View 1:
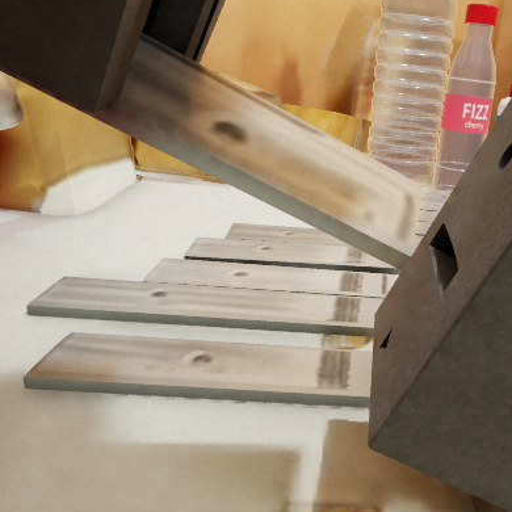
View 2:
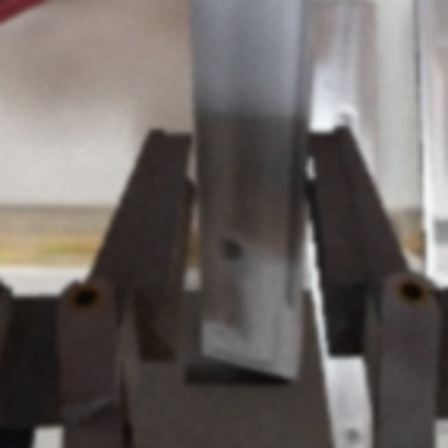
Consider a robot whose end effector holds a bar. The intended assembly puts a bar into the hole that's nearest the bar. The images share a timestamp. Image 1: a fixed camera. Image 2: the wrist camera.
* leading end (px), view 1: (413, 224)
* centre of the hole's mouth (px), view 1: (442, 254)
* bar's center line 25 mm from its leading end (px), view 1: (324, 177)
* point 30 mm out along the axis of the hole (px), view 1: (337, 195)
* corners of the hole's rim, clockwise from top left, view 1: (444, 220), (460, 267), (440, 297), (429, 244)
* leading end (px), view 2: (250, 360)
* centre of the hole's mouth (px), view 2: (236, 374)
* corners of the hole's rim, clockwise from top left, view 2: (185, 364), (288, 363), (289, 385), (183, 386)
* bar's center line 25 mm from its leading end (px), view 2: (250, 304)
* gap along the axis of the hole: 9.6 mm
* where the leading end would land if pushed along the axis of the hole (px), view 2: (249, 380)
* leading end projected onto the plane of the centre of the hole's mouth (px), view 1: (445, 242)
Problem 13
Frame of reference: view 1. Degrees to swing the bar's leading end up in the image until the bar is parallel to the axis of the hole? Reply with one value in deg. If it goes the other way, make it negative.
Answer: -2
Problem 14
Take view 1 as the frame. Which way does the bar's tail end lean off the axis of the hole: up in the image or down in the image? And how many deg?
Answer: 2 degrees down
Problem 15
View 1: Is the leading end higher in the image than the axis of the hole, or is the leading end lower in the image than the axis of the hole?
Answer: higher
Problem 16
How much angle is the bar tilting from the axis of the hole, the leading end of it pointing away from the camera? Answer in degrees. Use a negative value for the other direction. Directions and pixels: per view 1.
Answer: 1
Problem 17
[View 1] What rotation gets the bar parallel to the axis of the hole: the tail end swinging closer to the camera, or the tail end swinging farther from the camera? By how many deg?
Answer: 1 degree farther
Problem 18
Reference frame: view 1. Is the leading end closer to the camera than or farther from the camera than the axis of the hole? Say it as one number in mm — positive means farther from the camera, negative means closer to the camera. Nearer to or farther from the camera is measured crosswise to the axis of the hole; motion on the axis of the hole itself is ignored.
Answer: 3.8
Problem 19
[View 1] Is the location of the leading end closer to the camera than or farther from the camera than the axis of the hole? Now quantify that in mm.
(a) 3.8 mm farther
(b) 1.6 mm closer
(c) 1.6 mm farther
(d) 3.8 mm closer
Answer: a
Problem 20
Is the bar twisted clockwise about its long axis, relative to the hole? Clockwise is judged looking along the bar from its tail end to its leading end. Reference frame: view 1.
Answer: yes
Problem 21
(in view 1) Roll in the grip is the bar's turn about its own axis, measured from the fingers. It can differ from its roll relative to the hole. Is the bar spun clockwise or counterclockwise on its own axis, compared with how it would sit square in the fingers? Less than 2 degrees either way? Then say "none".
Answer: clockwise
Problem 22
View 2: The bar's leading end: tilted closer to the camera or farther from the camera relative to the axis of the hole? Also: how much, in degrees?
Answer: 1 degree closer
